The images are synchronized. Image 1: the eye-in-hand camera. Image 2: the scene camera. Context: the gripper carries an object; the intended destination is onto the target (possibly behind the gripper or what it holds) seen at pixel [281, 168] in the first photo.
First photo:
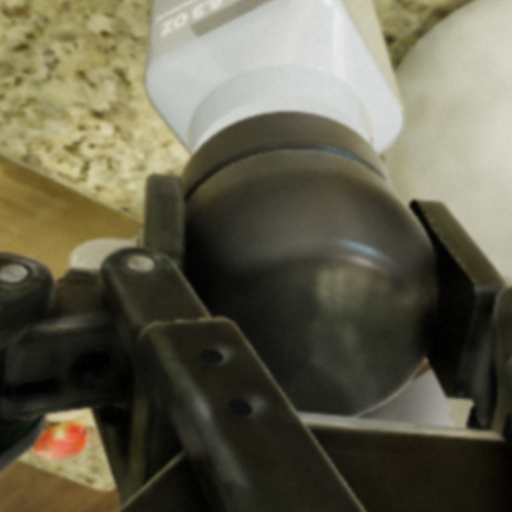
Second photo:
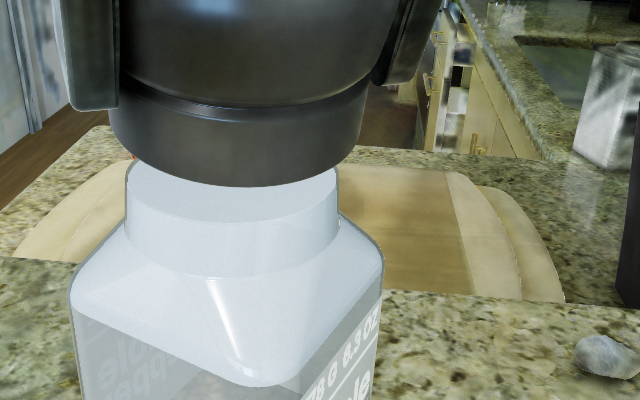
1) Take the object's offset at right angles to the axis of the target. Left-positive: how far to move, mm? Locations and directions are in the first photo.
-1 mm
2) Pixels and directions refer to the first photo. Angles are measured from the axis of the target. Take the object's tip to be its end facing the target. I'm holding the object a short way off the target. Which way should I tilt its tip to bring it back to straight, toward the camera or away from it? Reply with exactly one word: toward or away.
toward
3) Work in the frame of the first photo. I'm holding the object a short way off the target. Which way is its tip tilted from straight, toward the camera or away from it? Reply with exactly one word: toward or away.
away
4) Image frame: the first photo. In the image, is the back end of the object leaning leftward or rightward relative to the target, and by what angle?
Rightward, 3°
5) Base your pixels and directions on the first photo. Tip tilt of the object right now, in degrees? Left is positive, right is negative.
+3°
